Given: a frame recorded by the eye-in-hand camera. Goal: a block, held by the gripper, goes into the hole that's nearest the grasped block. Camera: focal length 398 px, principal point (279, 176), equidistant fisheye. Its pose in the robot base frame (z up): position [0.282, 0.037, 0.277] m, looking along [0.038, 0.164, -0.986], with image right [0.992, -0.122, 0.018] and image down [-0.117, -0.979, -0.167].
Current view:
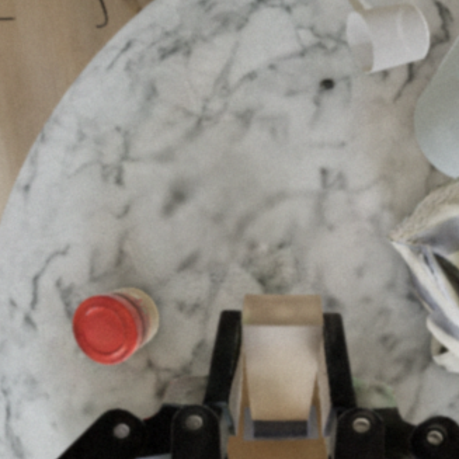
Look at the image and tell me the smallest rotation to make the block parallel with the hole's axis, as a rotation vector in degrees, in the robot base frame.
[-8, 0, 1]

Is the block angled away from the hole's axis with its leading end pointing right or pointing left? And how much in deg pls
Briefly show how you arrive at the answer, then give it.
Leading end at (279, 408)
50 mm back along its center line: (281, 352)
If it were straight, that would be at (278, 338)
The difference has a component of 2.6 px right
At about 2.7 px/mm, that's 2.6 / 2.7 = 1.0 mm
Its back end leans asin(1.0 / 50) = 1° that way, so its leading end points left
Answer: 1 deg left

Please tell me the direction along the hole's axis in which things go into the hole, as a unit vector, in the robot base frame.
[-0.08, -0.83, -0.56]

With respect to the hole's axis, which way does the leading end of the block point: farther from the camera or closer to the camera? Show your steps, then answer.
Leading end at (279, 408)
50 mm back along its center line: (281, 352)
If it were straight, that would be at (278, 338)
The difference has a component of 12.9 px closer to the camera
At about 1.97 px/mm, that's 12.9 / 1.97 = 6.5 mm
Its back end leans asin(6.5 / 50) = 7° that way, so its leading end points farther from the camera
Answer: farther

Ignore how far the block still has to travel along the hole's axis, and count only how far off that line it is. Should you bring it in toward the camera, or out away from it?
In toward the camera

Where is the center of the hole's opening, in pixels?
(280, 423)

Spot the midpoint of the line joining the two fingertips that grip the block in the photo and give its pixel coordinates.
(282, 329)

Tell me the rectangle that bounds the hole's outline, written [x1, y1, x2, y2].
[250, 408, 311, 437]

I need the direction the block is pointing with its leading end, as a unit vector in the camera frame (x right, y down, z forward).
[-0.01, 0.85, 0.53]

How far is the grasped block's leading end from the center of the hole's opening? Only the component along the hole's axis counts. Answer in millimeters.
10.0 mm

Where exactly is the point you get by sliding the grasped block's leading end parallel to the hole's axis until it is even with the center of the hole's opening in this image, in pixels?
(280, 418)

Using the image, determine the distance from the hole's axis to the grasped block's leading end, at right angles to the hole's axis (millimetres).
2.7
